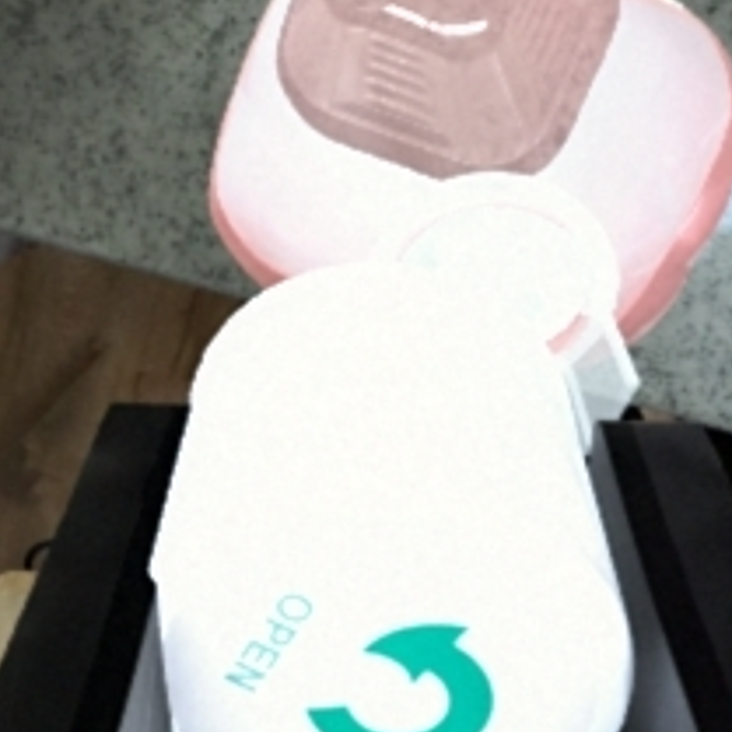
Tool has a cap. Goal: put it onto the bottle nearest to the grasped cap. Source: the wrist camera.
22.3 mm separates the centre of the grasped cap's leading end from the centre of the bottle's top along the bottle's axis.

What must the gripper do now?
Move the cap 13.8 mm to the right and 13.5 mm away from the viewer. Then guide it straight on.
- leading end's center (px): [378, 424]
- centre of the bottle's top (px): [522, 382]
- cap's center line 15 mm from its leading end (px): [375, 574]
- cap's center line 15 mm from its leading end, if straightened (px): [374, 573]
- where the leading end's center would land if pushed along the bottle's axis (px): [382, 285]
